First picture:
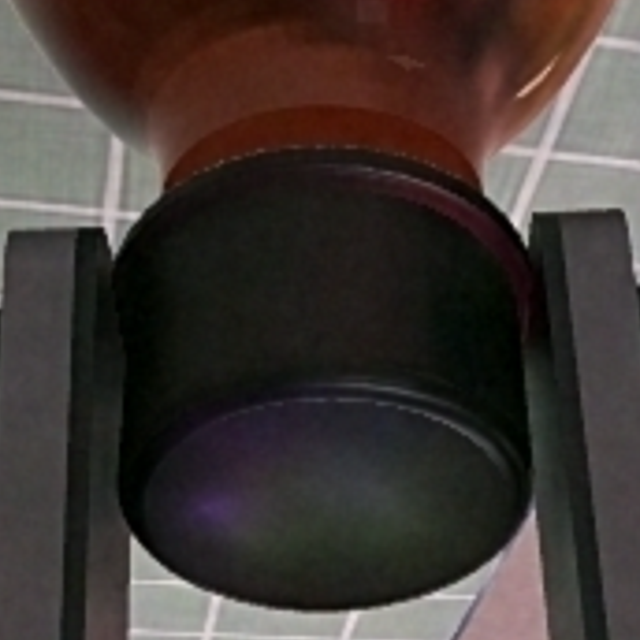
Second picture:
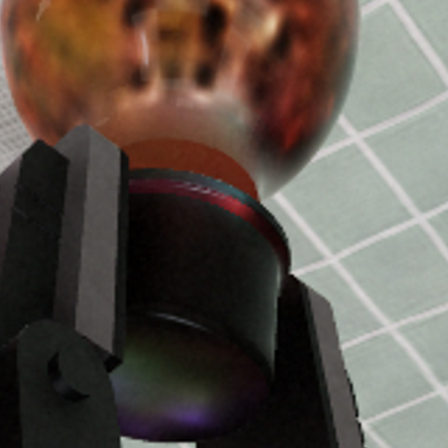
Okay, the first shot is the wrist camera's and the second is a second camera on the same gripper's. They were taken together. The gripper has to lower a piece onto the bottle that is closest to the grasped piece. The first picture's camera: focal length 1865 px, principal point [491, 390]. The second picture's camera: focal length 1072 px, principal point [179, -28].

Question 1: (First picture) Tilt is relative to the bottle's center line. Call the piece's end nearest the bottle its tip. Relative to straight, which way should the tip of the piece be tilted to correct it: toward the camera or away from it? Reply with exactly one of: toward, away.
toward
